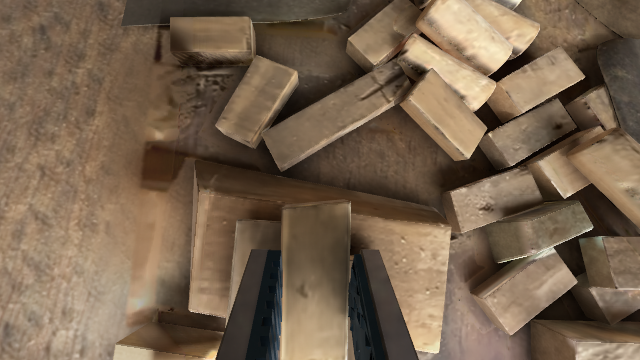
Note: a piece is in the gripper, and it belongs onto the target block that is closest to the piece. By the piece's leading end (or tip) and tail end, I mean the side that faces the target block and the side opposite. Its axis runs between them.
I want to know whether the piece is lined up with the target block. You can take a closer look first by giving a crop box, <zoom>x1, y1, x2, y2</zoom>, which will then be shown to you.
<zoom>180, 100, 440, 360</zoom>
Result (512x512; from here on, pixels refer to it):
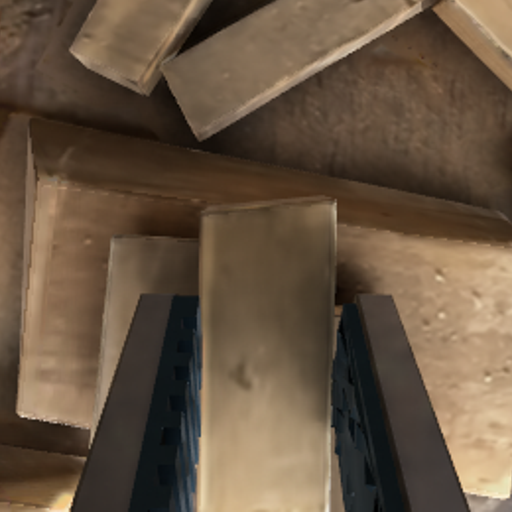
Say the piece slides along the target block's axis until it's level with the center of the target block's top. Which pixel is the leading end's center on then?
(264, 328)
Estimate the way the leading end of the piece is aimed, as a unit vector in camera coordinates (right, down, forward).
[-0.04, 0.02, 1.00]
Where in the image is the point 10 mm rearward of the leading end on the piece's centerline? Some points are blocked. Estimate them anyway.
(265, 355)
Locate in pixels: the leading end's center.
(264, 333)
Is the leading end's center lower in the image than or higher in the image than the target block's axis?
higher
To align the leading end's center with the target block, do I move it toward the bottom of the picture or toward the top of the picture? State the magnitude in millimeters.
down, 3.6 mm
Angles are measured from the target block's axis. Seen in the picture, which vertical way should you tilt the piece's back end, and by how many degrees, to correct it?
Up, 9°
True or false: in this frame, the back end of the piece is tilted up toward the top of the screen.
False
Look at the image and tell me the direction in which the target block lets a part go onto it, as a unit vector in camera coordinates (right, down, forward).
[-0.02, 0.17, 0.98]
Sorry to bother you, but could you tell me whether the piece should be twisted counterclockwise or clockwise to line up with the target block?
Clockwise
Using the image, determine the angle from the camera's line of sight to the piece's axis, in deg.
20 degrees
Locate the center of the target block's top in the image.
(159, 347)
